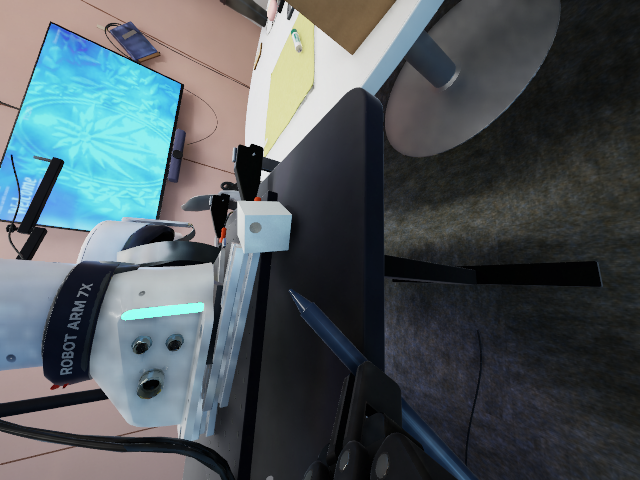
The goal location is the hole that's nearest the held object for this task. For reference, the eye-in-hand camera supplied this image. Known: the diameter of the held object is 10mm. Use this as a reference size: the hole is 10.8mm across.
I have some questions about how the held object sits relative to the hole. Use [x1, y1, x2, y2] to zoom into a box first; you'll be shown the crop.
[210, 180, 400, 370]
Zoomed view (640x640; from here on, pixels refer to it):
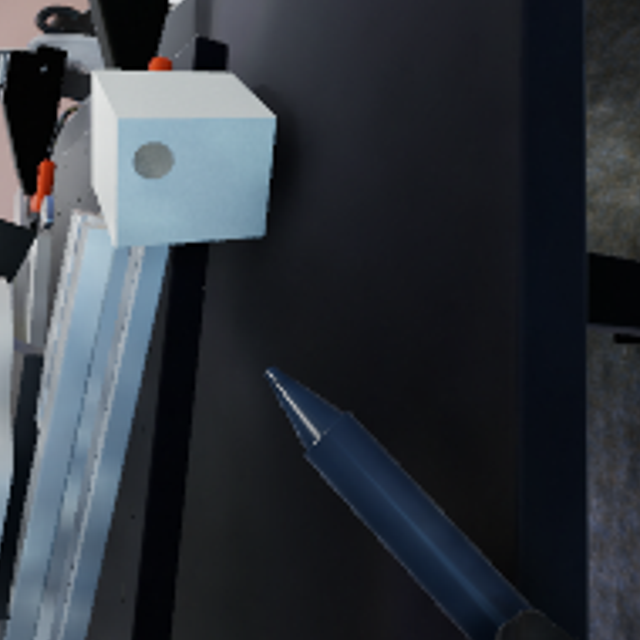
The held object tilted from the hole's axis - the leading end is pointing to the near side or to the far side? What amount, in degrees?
37° to the near side
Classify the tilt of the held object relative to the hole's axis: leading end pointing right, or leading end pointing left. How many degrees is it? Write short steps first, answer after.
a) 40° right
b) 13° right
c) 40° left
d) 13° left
Leading end at (268, 369)
50 mm back along its center line: (487, 609)
If it were straight, that would be at (410, 629)
The difference has a component of 88.7 px right
At about 7.66 px/mm, that's 88.7 / 7.66 = 11.6 mm
Its tail end leans asin(11.6 / 50) = 13° that way, so its leading end points left
Final answer: d
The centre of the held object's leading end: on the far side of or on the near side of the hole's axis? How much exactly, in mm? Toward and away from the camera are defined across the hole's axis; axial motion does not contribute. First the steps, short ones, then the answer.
Leading end at (268, 369), hole at (153, 160)
Gap along the axis ≈ 93.5 mm
Pushed straight in, it lands at (155, 161)
Its miss has a component of 1.4 px to the far side
Scale that way ≈ 3.45 px/mm
Offset = 1.4 / 3.45 = 0.4 mm
Final answer: 0.4 mm to the far side
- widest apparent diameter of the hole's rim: 42 px
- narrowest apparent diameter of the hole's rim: 37 px
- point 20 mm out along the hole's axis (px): (169, 191)
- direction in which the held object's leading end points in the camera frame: [-0.70, -0.67, 0.24]
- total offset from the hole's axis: 0.5 mm
